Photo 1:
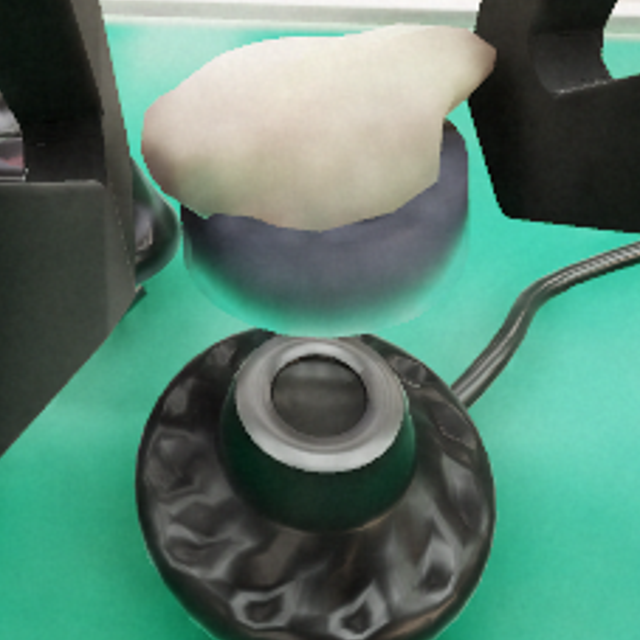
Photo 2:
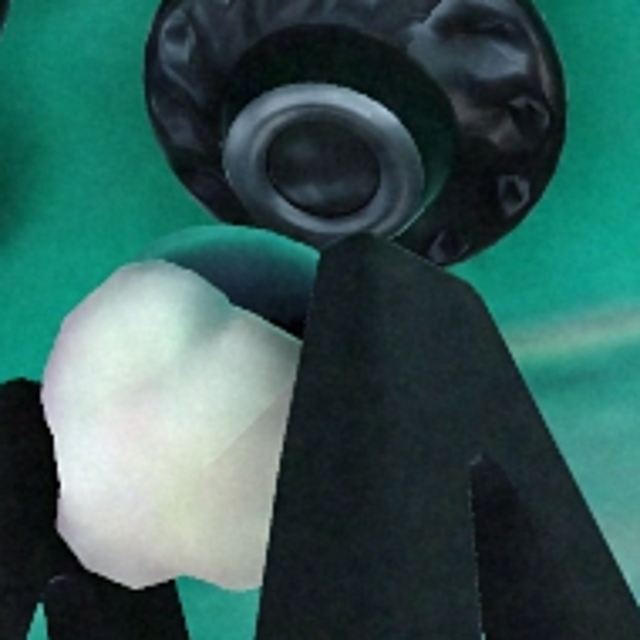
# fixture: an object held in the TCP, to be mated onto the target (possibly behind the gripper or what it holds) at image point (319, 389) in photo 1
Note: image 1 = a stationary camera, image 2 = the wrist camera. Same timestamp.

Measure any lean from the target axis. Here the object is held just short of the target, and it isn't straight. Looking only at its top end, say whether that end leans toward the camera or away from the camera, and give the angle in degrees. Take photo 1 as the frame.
Away from the camera, 3°
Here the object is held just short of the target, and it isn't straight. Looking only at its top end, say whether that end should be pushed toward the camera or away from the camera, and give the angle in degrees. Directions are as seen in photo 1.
Toward the camera, 3°
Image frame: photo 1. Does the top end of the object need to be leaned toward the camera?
Yes
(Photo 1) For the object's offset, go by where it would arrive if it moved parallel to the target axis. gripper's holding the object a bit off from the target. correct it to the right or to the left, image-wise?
to the right
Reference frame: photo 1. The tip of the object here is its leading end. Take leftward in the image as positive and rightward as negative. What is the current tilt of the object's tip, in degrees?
-6°
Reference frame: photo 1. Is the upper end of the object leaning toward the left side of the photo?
Yes
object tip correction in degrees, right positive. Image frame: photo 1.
-6
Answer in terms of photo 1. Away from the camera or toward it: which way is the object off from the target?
toward
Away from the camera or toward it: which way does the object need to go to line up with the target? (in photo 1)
away
